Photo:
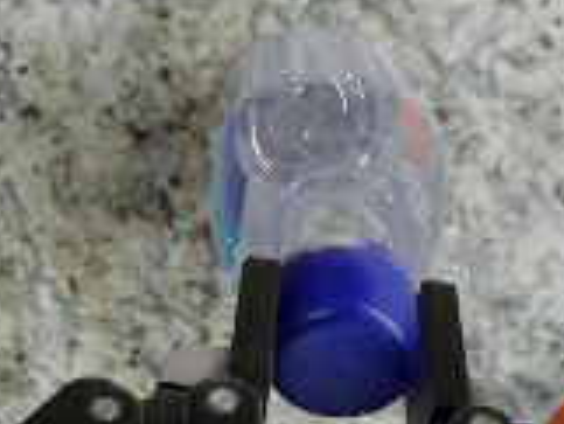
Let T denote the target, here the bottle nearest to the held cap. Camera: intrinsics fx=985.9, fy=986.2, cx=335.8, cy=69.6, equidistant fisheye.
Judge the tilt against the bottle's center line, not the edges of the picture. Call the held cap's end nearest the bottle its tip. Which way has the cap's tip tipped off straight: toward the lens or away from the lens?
Toward the lens, by 15°.

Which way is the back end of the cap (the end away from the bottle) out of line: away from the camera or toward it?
Away from the camera

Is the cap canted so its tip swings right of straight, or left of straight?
Right

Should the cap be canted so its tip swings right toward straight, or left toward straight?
Left

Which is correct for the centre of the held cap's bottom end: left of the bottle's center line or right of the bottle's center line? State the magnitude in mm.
0.5 mm left

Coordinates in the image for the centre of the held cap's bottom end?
(341, 295)

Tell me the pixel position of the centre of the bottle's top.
(338, 264)

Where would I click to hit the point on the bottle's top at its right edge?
(396, 256)

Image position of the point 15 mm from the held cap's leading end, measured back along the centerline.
(341, 341)

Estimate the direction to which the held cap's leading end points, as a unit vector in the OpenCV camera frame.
[0.00, -0.42, 0.91]

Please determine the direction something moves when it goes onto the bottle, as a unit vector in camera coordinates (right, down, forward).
[-0.05, -0.16, 0.99]

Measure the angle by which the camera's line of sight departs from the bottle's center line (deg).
21

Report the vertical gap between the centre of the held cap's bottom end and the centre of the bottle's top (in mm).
12.7

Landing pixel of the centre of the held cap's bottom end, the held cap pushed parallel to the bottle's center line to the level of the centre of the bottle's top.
(338, 273)

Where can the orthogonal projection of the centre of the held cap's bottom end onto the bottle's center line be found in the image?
(342, 285)

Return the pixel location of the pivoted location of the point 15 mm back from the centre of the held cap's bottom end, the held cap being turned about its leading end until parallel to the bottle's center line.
(345, 324)

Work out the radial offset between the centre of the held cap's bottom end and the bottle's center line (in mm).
2.2
